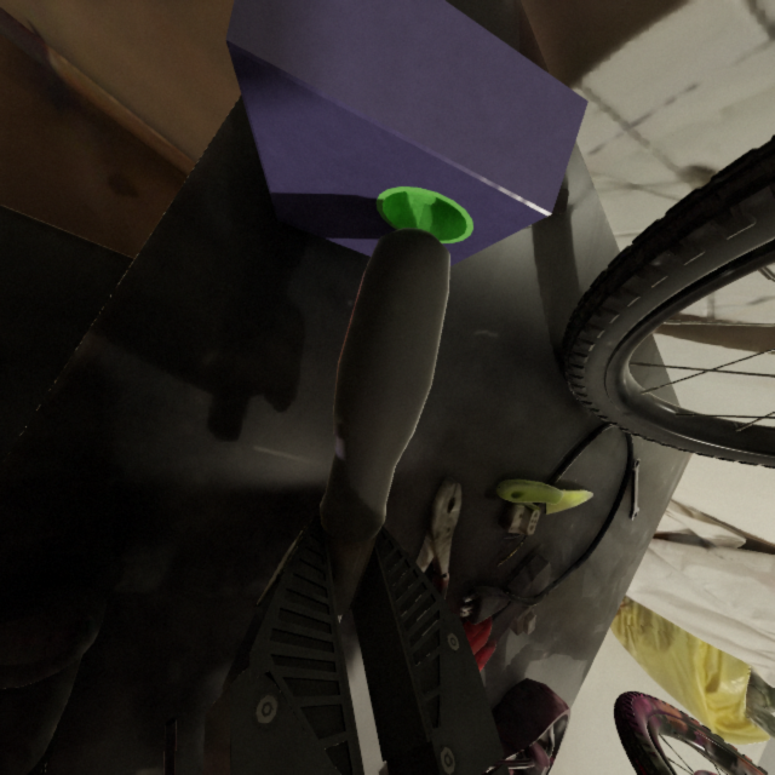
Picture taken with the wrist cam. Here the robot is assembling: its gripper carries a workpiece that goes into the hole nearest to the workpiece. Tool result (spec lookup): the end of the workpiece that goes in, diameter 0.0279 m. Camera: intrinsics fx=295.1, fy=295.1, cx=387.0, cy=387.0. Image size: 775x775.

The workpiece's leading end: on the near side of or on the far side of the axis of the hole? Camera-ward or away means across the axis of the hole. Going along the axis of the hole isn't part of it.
Far side
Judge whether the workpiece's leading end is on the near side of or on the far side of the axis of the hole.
Far side
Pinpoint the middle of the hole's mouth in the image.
(423, 219)
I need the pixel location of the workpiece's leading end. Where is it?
(418, 236)
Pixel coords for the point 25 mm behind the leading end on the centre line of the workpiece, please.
(399, 309)
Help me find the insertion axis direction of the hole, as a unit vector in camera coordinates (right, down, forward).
[0.28, -0.96, -0.09]
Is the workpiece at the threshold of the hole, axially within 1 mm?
No
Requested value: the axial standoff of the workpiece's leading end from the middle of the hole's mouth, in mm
5.0
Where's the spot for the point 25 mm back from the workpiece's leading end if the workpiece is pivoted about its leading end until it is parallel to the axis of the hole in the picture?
(397, 308)
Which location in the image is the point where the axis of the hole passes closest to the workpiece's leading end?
(419, 234)
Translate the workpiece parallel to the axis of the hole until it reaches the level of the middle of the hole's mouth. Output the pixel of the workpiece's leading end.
(422, 222)
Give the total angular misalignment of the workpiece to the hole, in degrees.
1
